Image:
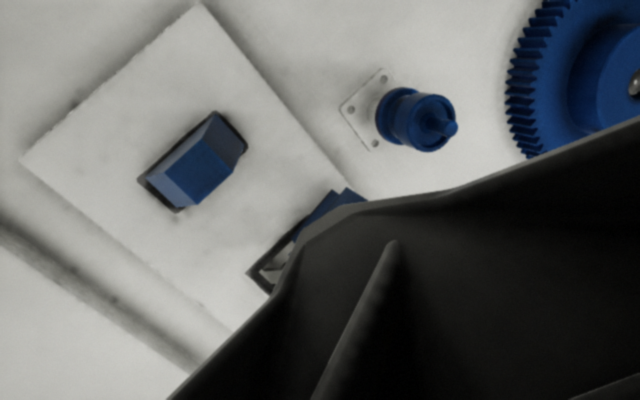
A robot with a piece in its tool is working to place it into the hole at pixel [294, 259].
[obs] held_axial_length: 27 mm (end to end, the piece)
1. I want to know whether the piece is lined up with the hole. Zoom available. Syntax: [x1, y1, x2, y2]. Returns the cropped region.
[240, 100, 460, 320]
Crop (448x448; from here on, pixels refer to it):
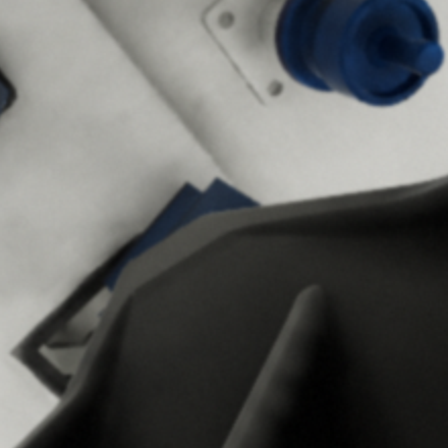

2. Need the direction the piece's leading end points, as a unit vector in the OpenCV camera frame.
[-0.27, -0.23, 0.93]

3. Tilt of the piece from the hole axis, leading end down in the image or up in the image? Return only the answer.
down

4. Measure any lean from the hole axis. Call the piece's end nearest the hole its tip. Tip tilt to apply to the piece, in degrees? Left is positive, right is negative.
+5°

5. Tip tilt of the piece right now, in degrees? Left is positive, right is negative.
-5°

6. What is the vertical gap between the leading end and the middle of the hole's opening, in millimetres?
3

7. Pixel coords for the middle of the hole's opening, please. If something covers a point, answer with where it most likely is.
(110, 324)

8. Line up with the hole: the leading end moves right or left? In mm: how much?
7 mm left

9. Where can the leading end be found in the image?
(166, 249)

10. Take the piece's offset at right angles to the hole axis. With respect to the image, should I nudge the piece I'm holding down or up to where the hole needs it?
down

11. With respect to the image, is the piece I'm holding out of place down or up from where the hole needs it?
up

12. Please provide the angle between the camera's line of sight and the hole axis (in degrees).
31

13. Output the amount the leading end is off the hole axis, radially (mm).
13
